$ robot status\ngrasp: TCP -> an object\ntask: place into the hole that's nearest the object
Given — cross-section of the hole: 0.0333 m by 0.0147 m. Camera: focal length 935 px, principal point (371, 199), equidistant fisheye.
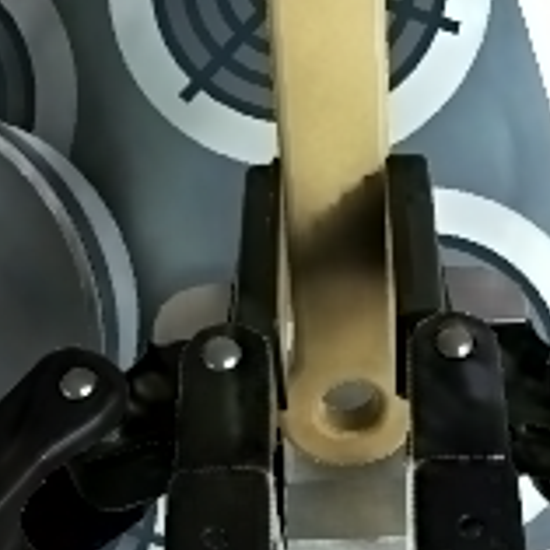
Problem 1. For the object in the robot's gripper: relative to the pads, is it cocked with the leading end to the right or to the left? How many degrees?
Right, 1°
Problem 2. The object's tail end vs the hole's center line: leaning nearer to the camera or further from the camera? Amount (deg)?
Further, 8°
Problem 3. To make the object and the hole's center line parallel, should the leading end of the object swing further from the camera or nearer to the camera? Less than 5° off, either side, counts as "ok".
Further
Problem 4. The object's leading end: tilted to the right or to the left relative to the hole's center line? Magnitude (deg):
Right, 1°
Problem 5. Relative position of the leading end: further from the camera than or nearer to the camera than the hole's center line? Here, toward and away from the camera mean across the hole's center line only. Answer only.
Nearer
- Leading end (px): (351, 453)
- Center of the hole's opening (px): (360, 453)
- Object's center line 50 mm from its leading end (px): (337, 226)
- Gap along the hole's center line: 2.7 mm
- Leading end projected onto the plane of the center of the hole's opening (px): (352, 463)
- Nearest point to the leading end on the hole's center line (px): (359, 444)
